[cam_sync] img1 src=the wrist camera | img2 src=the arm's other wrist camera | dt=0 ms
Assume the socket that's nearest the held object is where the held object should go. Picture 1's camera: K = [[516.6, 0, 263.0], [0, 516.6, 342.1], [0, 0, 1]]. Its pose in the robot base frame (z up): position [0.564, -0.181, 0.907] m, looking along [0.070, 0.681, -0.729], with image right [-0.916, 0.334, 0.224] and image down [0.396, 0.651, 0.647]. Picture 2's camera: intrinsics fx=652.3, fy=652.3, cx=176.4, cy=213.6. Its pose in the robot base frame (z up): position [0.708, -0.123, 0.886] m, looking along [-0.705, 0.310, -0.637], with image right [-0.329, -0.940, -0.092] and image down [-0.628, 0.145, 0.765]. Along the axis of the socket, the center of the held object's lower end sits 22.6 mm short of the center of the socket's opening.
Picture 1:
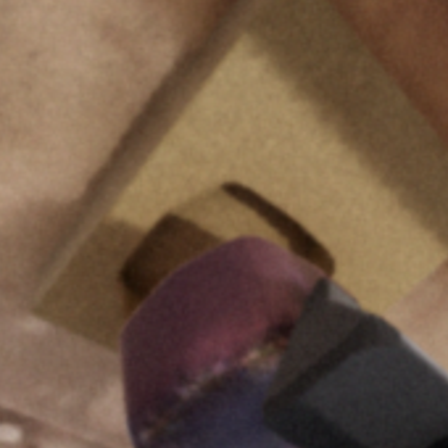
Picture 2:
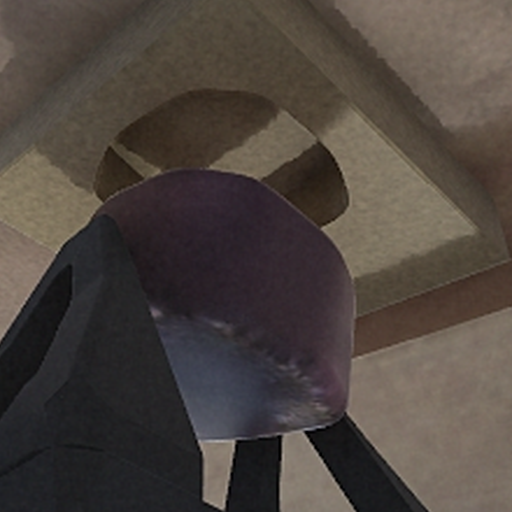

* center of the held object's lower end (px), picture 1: (241, 325)
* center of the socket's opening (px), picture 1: (230, 284)
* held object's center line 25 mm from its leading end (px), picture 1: (262, 390)
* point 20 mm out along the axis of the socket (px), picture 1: (241, 320)
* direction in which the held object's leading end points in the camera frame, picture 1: [-0.26, -0.73, 0.63]
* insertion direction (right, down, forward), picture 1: [-0.22, -0.65, 0.73]
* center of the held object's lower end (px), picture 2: (214, 259)
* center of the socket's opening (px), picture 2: (217, 194)
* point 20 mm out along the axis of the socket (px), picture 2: (213, 252)
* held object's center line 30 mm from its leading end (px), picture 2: (189, 366)
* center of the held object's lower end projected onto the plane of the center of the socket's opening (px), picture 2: (219, 193)
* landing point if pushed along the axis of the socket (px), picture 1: (228, 283)
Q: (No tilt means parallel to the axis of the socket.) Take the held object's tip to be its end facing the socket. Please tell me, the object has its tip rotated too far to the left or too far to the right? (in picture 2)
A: Too far to the right.
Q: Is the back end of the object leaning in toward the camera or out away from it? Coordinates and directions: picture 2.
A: away
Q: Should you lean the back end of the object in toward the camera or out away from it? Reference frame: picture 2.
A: toward
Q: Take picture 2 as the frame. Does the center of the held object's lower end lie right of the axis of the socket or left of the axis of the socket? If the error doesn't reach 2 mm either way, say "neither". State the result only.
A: neither
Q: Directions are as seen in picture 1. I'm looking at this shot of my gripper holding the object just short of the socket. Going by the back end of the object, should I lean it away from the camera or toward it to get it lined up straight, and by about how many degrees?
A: Toward the camera, 8°
